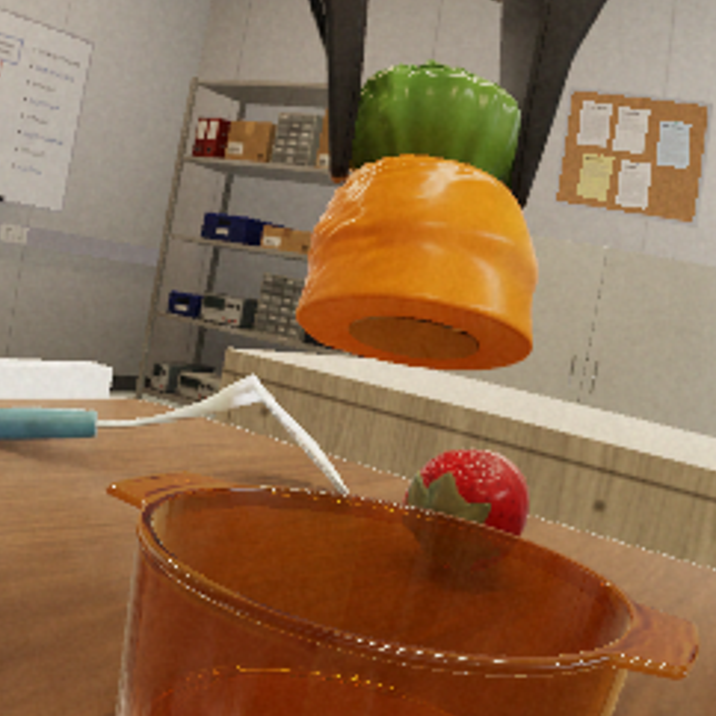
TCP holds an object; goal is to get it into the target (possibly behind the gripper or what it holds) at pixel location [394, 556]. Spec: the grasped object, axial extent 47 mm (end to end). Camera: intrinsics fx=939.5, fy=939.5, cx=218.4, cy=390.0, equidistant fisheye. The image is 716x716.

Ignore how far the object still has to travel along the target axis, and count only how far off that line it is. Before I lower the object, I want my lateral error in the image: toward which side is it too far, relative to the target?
The left.

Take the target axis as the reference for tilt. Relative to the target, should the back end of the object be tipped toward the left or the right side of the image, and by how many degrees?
Toward the right side, 2.8 degrees

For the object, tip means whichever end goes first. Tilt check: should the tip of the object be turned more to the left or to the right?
left

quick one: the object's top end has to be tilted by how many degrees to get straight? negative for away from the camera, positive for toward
+17.8°

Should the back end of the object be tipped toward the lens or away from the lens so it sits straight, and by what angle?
Toward the lens, 17.8°

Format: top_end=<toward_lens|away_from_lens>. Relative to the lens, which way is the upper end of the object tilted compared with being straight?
top_end=away_from_lens
